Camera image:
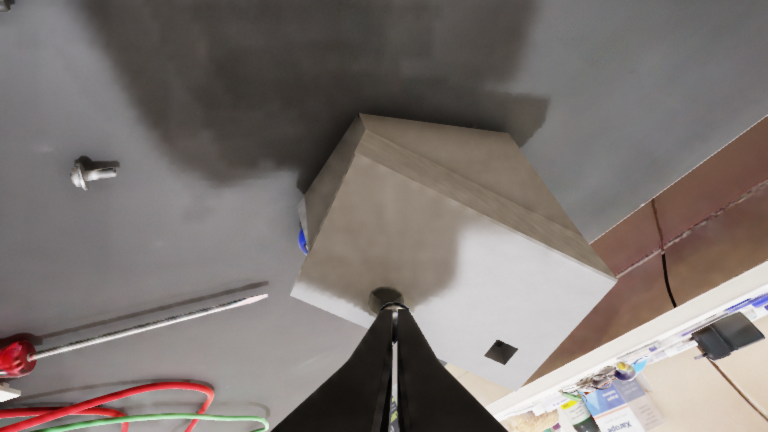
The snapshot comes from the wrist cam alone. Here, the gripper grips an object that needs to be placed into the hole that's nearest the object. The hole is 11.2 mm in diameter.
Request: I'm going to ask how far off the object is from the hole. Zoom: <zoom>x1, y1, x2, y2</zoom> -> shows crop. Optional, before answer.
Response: <zoom>340, 250, 450, 360</zoom>
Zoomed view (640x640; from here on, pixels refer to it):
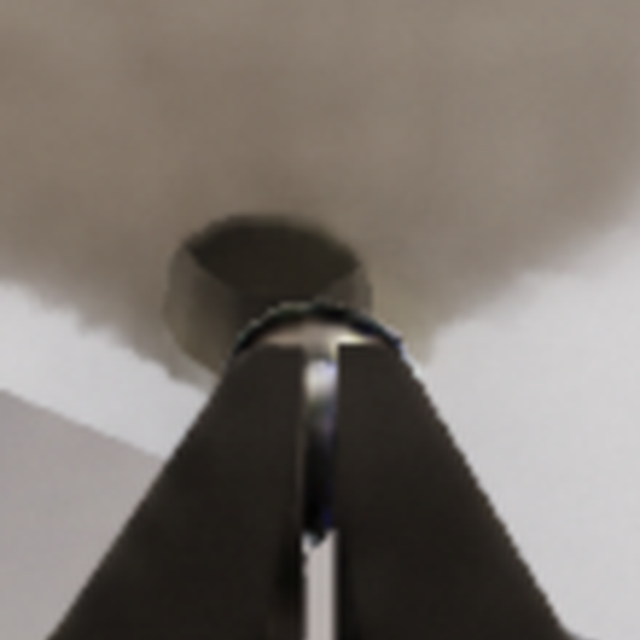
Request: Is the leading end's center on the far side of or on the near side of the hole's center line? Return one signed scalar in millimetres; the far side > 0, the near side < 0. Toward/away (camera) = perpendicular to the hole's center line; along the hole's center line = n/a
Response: 2.4
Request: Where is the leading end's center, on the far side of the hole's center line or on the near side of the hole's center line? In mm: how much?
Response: Far side, 2.4 mm
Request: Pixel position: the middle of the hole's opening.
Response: (266, 302)
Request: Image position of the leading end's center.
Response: (322, 368)
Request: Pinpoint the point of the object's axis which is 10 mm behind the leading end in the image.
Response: (311, 501)
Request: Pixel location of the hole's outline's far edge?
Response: (258, 388)
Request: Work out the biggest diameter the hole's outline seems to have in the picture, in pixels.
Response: 215 px
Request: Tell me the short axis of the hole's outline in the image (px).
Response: 171 px
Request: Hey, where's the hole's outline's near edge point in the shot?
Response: (273, 212)
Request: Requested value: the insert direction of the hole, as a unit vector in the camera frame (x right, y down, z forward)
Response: [0.07, -0.42, 0.90]
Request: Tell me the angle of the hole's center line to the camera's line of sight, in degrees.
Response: 37°
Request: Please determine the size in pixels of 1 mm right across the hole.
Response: 19.4
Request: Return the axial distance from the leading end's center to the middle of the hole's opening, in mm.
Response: 1.9 mm
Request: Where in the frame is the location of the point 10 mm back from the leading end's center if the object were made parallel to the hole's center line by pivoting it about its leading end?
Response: (312, 504)
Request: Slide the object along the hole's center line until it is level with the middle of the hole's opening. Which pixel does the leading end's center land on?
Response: (324, 345)
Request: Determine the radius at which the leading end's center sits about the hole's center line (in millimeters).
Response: 4.0 mm
